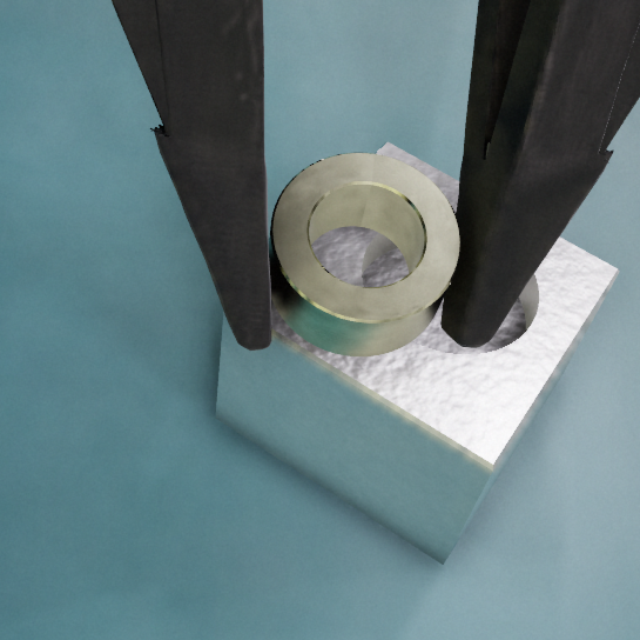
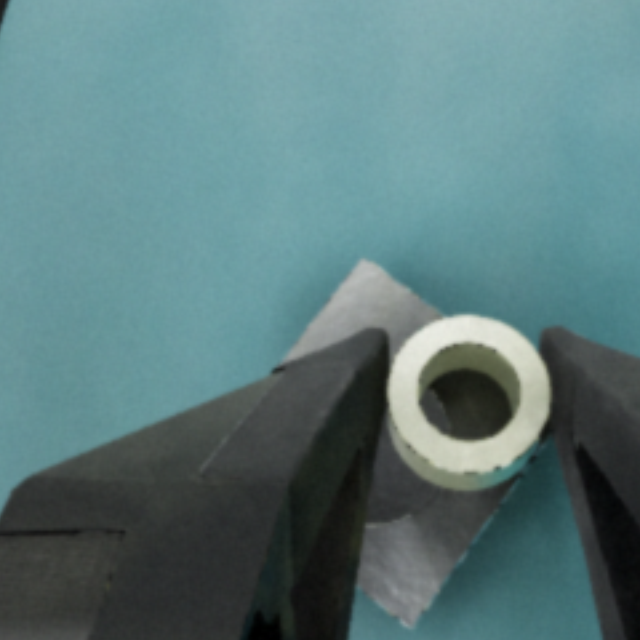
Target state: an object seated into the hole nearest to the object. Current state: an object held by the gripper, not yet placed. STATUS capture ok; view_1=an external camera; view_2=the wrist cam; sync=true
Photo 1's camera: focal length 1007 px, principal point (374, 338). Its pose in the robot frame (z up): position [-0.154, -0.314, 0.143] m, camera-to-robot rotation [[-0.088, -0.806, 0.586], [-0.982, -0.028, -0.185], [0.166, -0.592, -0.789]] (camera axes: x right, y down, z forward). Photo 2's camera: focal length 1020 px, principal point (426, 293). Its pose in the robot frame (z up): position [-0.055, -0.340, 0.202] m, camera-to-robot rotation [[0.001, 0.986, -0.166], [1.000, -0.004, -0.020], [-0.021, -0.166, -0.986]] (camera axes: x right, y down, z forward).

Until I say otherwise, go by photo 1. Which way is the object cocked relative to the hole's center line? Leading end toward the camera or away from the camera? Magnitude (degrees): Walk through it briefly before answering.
If it were straight, the object would be seen about 41° from end-on
It's seen about 27° from end-on
Its tail end leans 41 - 27 = 14° toward the camera, so its leading end points away from the camera
Answer: away, 14 degrees
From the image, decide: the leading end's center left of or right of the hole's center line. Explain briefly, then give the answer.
Leading end at (355, 274), hole at (451, 280)
Gap along the axis ≈ 5.7 mm
Pushed straight in, it lands at (349, 300)
Its miss has a component of 91.8 px left
Scale that way ≈ 6.78 px/mm
Offset = 91.8 / 6.78 = 13.5 mm
Answer: left
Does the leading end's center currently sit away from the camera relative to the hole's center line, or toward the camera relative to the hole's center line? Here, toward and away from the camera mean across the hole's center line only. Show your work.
Leading end at (355, 274), hole at (451, 280)
Gap along the axis ≈ 5.7 mm
Pushed straight in, it lands at (349, 300)
Its miss has a component of 48.0 px toward the camera
Scale that way ≈ 5.13 px/mm
Offset = 48.0 / 5.13 = 9.4 mm
Answer: toward
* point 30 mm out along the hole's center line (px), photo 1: (504, 129)
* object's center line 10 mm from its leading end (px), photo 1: (365, 240)
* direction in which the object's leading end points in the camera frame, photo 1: [-0.14, 0.39, 0.91]
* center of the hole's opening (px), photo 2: (369, 442)
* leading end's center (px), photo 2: (465, 413)
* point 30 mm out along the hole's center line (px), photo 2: (352, 438)
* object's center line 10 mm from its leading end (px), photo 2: (468, 395)
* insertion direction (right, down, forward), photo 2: [0.02, 0.17, 0.99]
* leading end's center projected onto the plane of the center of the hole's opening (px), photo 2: (464, 415)
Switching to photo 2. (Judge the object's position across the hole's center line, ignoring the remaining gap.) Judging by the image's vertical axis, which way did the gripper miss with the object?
Up
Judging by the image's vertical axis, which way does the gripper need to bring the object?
Down
